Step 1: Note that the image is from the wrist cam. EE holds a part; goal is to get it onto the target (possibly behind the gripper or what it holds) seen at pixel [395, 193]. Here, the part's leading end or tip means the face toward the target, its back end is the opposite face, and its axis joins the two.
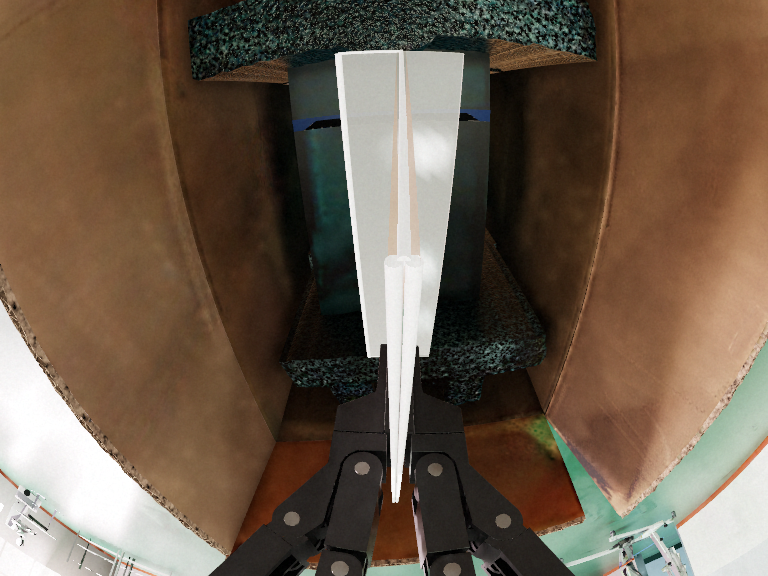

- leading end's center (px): (399, 255)
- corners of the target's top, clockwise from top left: (285, 60), (489, 51), (478, 308), (321, 314)
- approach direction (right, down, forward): [0.01, -0.52, 0.85]
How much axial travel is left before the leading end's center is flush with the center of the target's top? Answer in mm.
Can't tell exactly from this far: roughly 102 to 132 mm. A closer look would settle it.
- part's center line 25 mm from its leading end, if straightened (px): (400, 279)
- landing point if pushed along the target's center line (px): (395, 193)
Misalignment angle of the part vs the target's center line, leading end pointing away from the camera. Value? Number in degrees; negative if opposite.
-18
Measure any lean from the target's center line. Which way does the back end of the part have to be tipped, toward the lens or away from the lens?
Toward the lens
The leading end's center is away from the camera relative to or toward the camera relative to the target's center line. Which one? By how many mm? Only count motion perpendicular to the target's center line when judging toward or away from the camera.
0.3 mm toward
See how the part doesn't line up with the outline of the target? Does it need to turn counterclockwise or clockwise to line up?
counterclockwise
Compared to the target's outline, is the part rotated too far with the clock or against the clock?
with
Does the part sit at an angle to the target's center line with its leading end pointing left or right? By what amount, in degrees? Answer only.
2° right
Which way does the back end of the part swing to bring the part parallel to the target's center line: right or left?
right
